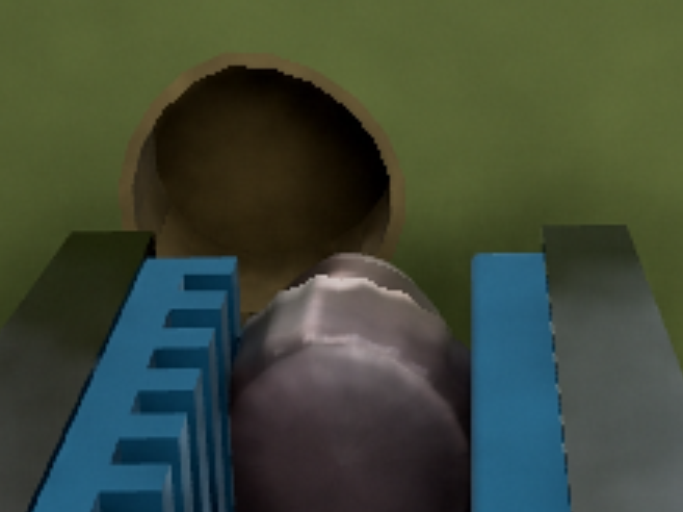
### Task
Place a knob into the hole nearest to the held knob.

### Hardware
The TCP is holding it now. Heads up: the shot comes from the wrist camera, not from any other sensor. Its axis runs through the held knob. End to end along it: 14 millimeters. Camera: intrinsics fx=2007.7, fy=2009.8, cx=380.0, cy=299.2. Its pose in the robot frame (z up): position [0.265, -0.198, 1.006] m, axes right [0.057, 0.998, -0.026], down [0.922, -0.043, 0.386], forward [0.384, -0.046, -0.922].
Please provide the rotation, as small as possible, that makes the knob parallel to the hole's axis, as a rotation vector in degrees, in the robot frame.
[0, 0, 0]
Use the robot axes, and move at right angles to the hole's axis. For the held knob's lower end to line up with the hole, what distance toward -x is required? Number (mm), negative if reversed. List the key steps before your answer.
Move to the right ≈ -5.6 mm, along [0.22, 0.98, 0.00]
Move further from the camera ≈ -3.0 mm, along [0.98, -0.22, 0.00]
x: -5.6 × 0.22 + -3.0 × 0.98 = -4.2 mm
=> 4.2
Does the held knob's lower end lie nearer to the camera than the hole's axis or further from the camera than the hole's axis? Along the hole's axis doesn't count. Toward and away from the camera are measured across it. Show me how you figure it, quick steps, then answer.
Leading end at [357, 324], hole at [259, 193]
Gap along the axis ≈ 7.2 mm
Pushed straight in, it lands at [362, 267]
Its miss has a component of 56.3 px further from the camera
Scale that way ≈ 18.86 px/mm
Offset = 56.3 / 18.86 = 3.0 mm
=> further
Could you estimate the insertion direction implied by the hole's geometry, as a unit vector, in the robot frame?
[0.00, 0.00, -1.00]
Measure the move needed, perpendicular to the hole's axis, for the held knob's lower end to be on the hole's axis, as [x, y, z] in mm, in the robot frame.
[-4.1, -4.8, 0.0]
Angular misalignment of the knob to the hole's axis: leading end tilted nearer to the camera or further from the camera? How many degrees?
0°
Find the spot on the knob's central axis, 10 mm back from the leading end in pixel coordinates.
[346, 419]
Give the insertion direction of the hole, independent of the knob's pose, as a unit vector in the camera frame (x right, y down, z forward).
[0.03, -0.39, 0.92]
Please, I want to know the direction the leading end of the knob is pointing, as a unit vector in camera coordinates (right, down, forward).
[0.03, -0.39, 0.92]
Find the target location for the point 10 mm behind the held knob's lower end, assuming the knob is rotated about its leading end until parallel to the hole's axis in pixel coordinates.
[348, 419]
